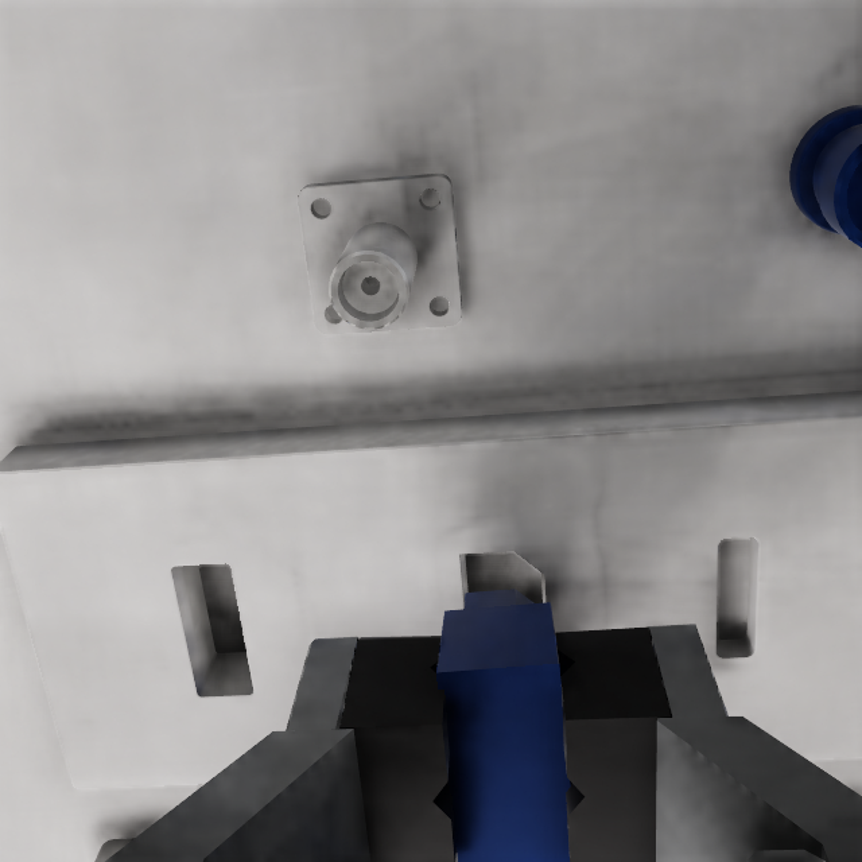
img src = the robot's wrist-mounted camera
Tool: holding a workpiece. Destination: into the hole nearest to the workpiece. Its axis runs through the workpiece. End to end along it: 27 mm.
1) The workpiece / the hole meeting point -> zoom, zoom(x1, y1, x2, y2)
zoom(210, 362, 710, 862)
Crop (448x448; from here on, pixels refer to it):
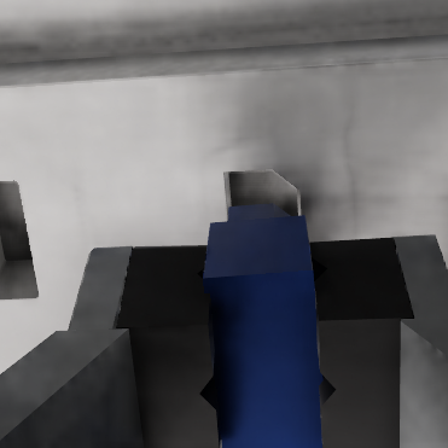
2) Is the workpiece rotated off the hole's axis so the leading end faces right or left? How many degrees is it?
0°
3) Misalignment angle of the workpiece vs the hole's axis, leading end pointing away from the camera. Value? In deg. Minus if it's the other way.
+11
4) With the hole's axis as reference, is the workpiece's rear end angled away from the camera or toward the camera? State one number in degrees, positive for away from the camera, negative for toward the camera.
-11
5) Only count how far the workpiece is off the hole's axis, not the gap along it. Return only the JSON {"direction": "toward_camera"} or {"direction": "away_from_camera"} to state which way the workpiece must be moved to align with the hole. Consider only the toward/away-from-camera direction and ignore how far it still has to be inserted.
{"direction": "toward_camera"}
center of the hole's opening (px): [265, 229]
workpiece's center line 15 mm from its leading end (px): [265, 313]
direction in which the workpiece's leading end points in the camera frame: [0.06, -0.20, 0.98]
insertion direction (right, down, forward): [0.04, -0.38, 0.92]
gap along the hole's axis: 4.7 mm
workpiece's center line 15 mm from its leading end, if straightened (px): [267, 334]
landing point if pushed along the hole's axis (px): [264, 242]
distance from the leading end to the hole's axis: 2.1 mm
